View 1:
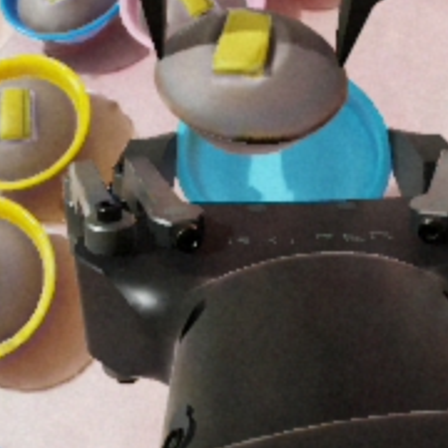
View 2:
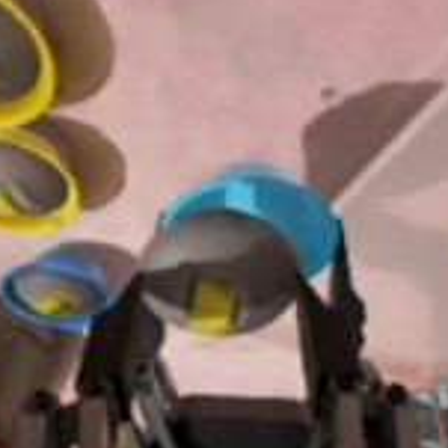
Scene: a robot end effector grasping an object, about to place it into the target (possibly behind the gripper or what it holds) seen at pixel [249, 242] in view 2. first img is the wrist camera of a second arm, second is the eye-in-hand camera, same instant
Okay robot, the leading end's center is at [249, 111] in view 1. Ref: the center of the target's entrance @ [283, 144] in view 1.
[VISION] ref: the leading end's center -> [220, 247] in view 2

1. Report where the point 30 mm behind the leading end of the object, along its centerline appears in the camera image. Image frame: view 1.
[254, 42]

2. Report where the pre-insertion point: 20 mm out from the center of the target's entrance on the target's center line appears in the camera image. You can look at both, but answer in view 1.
[286, 113]

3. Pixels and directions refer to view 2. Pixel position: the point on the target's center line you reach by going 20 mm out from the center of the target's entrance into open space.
[248, 281]

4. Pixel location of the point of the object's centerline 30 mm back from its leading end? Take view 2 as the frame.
[220, 300]

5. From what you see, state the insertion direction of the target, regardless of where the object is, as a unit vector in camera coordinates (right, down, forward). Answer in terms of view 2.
[0.03, -0.78, 0.62]

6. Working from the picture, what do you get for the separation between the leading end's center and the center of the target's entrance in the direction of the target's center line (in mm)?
9 mm

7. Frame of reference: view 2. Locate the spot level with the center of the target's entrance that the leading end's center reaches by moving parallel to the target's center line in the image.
[222, 230]

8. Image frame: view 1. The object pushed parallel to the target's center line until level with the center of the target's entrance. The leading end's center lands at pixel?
[249, 126]

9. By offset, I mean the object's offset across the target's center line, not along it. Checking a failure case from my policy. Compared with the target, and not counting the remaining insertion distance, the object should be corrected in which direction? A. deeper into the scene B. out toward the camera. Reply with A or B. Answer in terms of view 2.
A

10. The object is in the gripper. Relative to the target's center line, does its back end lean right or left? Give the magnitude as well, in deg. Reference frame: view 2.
Right, 3°

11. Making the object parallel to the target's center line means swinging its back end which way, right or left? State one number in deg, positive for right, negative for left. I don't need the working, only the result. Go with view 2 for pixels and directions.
-3

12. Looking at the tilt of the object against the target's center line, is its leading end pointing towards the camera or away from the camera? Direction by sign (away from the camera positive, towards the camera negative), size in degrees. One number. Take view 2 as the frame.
13

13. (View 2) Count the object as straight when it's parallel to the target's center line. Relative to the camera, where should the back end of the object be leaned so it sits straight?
Away from the camera

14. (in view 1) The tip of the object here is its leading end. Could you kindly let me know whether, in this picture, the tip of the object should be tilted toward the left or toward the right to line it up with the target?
The tip should be tilted toward the right.

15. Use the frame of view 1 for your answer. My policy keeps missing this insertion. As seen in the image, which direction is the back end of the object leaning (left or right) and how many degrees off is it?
Right, 3 degrees

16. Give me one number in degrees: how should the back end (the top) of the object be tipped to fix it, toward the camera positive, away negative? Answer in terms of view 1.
+13°

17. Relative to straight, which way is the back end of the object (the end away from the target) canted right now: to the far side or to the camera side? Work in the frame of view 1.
Far side
